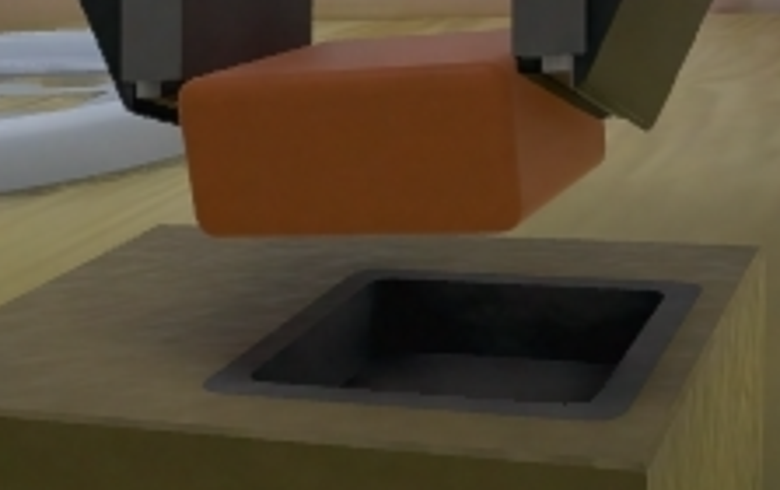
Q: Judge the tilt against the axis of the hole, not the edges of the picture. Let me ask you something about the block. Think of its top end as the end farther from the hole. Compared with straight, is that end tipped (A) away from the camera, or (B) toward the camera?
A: A
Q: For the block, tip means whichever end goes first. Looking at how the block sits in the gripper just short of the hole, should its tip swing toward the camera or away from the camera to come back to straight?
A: Its tip should swing 3° away from the camera.
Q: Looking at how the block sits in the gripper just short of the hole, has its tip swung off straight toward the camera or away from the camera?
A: Its tip has swung 3° toward the camera.
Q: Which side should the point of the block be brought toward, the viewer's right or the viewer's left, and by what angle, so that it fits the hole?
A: The viewer's left, 2°
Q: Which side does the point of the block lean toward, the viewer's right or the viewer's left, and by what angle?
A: The viewer's right, 2°
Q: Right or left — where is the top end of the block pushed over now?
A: It is pushed over to the left.
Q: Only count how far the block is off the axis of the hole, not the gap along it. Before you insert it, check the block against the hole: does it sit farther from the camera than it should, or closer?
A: Closer
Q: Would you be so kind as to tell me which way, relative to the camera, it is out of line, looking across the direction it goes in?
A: Toward the camera
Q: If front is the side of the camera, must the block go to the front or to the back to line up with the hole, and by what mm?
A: To the back, 2 mm.
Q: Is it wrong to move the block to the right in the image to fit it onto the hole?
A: No
